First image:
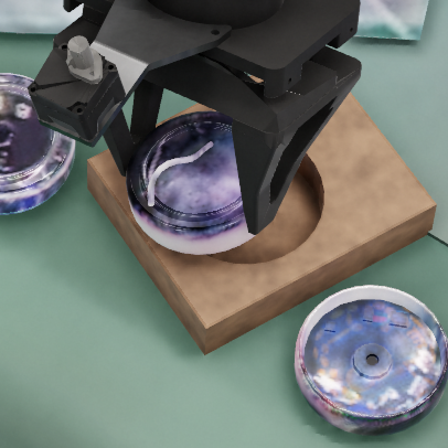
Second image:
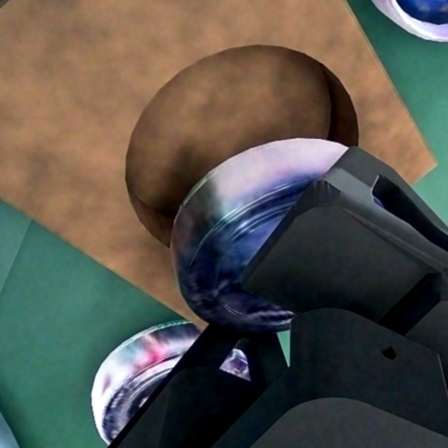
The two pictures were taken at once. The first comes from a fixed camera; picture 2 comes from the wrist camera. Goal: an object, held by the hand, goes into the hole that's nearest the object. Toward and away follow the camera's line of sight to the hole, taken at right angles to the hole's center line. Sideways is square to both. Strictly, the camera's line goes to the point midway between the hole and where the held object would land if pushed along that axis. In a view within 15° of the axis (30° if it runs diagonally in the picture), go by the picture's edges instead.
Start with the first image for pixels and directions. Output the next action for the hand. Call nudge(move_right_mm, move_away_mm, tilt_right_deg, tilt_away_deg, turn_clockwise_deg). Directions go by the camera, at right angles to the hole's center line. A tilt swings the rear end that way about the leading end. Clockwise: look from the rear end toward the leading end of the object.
nudge(15.8, 5.9, 10, -5, 0)
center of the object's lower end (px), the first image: [206, 194]
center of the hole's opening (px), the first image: [244, 194]
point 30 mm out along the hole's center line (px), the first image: [247, 156]
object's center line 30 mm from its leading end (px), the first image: [196, 150]
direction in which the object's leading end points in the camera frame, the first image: [0.13, 0.55, 0.82]
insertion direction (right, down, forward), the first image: [-0.03, 0.48, 0.88]
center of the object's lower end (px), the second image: [280, 224]
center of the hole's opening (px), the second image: [250, 166]
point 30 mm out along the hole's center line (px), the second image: [290, 227]
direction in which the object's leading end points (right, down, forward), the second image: [-0.32, -0.74, 0.59]
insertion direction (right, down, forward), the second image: [-0.41, -0.61, 0.68]
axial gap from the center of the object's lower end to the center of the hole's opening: 8.4 mm
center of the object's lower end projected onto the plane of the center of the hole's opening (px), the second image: [270, 208]
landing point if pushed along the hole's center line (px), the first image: [206, 204]
